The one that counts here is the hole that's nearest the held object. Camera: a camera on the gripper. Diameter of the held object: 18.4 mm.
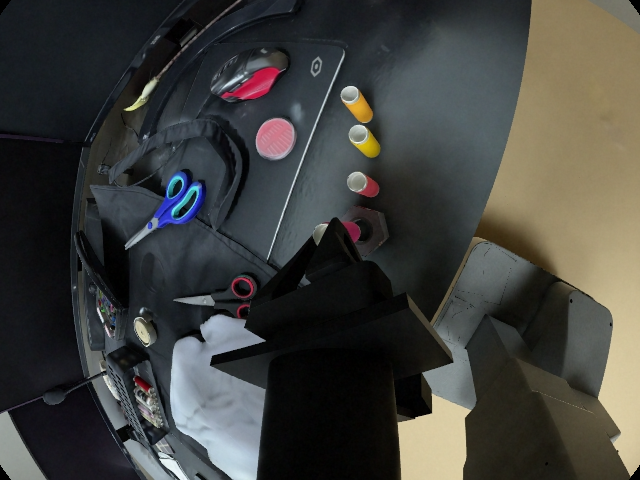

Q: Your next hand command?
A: Move the held object 2 mm to the near side. Then push it straight in.
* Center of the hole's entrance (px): (359, 230)
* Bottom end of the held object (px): (351, 232)
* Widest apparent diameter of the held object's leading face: 20 px
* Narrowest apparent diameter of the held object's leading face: 19 px
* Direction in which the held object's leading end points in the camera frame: [0.42, -0.07, 0.90]
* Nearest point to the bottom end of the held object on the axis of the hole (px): (353, 231)
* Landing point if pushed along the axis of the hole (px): (357, 231)
